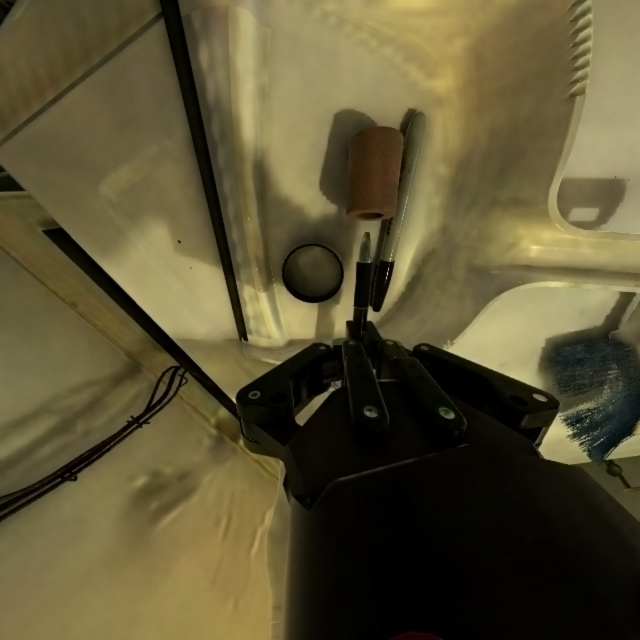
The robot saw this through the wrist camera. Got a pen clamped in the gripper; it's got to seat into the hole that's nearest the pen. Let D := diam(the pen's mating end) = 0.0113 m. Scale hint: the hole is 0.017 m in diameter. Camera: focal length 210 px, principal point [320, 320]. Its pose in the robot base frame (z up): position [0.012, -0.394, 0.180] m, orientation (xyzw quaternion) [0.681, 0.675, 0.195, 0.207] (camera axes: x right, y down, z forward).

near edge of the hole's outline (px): [370, 212]
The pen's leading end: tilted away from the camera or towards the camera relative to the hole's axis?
towards
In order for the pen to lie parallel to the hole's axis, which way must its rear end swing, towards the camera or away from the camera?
towards
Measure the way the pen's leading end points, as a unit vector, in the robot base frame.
[-0.98, 0.01, -0.19]
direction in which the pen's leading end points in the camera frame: [0.00, -0.93, -0.37]
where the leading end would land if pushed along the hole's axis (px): [368, 216]
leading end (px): [367, 231]
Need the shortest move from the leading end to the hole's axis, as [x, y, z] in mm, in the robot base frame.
[-0.7, 0.5, 2.2]
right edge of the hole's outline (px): [383, 215]
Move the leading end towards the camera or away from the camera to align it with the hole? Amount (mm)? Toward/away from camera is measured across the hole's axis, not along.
Can't tell exactly from this view: somewhere between 5.0 mm towards and 7.0 mm away. I'd look again from closer, or from another side.
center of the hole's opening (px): [369, 215]
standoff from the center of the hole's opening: 9.2 mm
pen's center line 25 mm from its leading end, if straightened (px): [363, 270]
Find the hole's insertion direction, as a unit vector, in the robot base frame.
[-0.95, 0.04, -0.32]
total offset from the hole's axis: 2.4 mm
